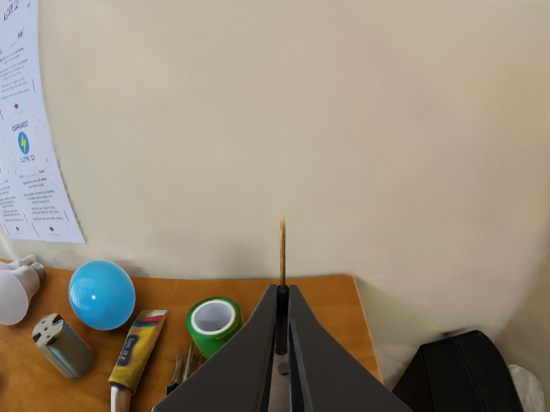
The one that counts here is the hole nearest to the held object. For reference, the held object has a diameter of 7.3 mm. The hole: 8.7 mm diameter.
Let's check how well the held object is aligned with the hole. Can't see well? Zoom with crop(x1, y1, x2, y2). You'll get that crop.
crop(230, 300, 330, 400)
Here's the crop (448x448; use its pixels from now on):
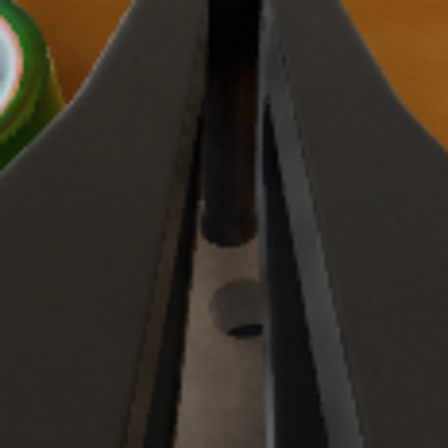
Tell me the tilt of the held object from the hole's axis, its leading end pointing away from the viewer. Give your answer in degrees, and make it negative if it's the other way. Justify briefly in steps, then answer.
If it were straight, the held object would be seen about 31° from end-on
It's seen about 35° from end-on
Its back end leans 35 - 31 = 4° away from the viewer, so its leading end points toward the viewer
So: -4
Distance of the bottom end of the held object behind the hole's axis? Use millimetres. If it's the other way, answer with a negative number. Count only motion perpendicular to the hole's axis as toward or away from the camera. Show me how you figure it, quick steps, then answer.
Leading end at (228, 227), hole at (243, 308)
Gap along the axis ≈ 11.5 mm
Pushed straight in, it lands at (236, 271)
Its miss has a component of 37.8 px away from the viewer
Scale that way ≈ 6.64 px/mm
Offset = 37.8 / 6.64 = 5.7 mm
So: 5.7
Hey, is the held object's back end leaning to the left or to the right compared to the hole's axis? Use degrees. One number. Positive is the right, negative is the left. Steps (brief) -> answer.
Leading end at (228, 227)
30 mm back along its center line: (232, 61)
If it were straight, that would be at (205, 78)
The difference has a component of 29.6 px to the right
At about 9.87 px/mm, that's 29.6 / 9.87 = 3.0 mm
Its back end leans asin(3.0 / 30) = 6° that way, so its leading end points to the left
So: 6
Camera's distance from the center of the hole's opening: 15.1 cm
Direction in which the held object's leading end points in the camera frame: [0.00, 0.93, 0.37]
